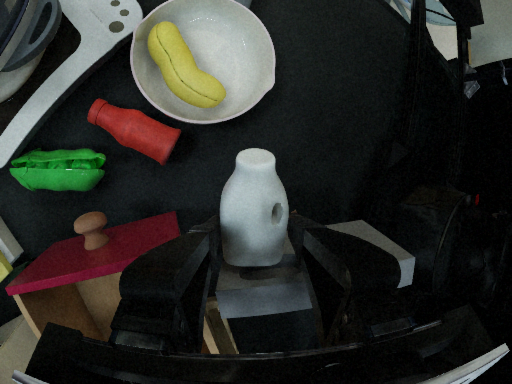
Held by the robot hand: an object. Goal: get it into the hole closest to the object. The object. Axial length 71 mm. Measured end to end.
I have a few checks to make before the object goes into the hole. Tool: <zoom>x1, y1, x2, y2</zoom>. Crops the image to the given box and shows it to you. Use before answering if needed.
<zoom>160, 160, 340, 340</zoom>
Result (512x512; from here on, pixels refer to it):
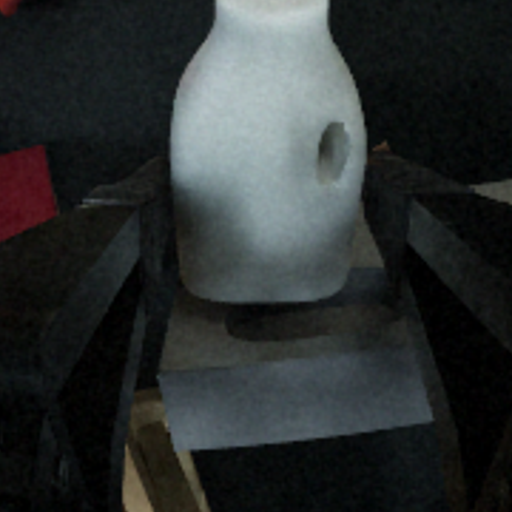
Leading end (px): (263, 255)
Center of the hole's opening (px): (314, 301)
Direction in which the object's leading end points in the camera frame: [-0.03, 0.81, 0.59]
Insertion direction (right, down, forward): [0.11, 0.98, 0.18]
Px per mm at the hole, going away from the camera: 1.9
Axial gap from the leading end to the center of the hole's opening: 12.6 mm
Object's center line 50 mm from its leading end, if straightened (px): (236, 47)
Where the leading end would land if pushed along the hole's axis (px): (269, 301)
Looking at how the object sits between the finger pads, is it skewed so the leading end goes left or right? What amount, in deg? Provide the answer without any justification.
Left, 2 degrees
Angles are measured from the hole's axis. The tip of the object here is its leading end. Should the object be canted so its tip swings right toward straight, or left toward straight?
Right
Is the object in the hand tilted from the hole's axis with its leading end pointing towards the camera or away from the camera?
Away
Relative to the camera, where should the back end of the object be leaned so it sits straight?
Away from the camera
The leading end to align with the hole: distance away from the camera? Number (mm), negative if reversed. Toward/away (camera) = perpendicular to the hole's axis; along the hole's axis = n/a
-2.5
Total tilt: 27 degrees
